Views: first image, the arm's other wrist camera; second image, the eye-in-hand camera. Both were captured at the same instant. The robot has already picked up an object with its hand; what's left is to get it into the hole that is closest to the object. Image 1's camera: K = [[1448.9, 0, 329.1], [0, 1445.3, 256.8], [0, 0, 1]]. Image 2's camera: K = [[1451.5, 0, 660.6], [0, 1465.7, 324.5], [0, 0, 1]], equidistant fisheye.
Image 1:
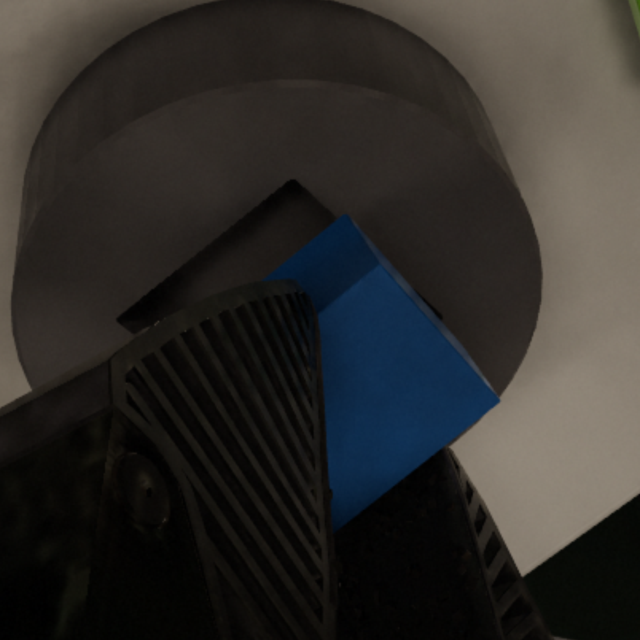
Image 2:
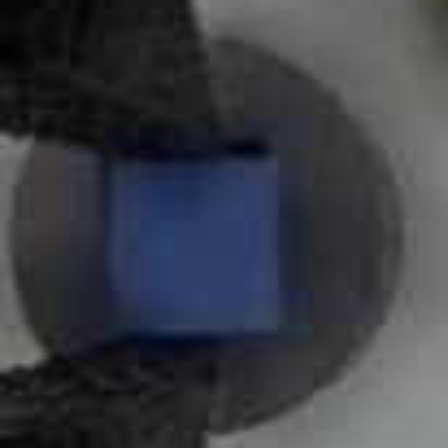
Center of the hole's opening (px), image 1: [282, 318]
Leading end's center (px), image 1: [322, 348]
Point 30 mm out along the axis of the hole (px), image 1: [309, 502]
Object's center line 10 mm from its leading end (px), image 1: [348, 397]
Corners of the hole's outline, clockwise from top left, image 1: [114, 319], [292, 177], [444, 317], [272, 442]
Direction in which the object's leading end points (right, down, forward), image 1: [-0.28, -0.46, 0.84]
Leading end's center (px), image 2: [199, 247]
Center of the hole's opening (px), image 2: [189, 236]
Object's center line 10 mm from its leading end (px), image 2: [194, 247]
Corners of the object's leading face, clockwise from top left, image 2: [119, 167], [278, 163], [281, 326], [122, 331]
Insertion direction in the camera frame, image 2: [-0.05, -0.05, 1.00]
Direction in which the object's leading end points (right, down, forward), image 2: [-0.25, -0.05, 0.97]
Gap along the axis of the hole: 6.8 mm
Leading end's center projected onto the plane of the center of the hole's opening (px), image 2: [211, 247]
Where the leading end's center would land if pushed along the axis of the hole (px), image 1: [315, 312]

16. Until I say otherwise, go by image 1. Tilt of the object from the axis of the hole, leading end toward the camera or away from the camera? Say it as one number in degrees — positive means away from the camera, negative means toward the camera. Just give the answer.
5

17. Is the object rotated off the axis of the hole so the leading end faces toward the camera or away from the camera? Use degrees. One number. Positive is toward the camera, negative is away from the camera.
-5

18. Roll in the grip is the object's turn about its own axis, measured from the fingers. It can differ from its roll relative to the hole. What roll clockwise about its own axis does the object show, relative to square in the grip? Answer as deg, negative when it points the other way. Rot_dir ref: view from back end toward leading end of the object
-1

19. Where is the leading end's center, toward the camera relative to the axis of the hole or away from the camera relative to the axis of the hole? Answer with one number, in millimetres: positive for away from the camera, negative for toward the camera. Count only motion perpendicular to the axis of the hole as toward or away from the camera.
-0.1

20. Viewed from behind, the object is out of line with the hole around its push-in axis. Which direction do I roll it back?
Counterclockwise

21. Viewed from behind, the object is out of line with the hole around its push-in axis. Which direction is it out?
Clockwise

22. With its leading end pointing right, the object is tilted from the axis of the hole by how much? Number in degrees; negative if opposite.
-10

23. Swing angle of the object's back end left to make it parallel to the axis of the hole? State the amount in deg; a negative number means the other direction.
10

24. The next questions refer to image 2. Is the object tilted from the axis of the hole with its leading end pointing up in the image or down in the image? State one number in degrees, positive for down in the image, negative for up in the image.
0
